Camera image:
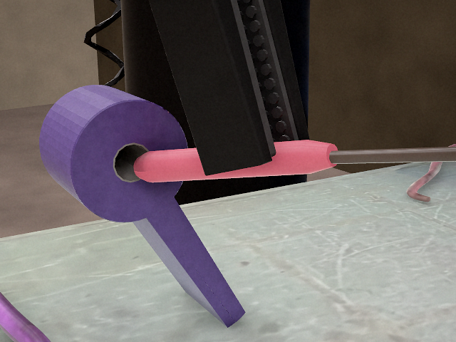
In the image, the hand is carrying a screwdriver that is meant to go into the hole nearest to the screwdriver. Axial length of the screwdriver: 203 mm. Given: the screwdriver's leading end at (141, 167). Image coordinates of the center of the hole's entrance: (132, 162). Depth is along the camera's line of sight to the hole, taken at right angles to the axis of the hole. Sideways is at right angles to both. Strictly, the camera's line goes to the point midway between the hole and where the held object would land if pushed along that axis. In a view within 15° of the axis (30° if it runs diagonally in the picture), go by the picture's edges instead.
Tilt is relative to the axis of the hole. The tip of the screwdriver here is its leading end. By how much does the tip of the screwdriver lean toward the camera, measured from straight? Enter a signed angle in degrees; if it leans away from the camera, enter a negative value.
9.5°
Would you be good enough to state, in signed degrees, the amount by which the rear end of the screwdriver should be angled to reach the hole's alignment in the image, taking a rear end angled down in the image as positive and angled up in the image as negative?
+21.7°
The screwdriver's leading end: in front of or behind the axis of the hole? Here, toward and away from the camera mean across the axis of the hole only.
behind
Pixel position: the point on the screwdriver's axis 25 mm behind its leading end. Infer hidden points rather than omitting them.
(197, 164)
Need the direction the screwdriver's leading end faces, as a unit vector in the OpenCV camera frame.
[-0.75, 0.03, 0.66]
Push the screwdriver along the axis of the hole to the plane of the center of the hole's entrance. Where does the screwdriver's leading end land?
(139, 166)
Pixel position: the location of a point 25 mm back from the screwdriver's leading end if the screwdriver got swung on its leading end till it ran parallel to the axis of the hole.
(174, 187)
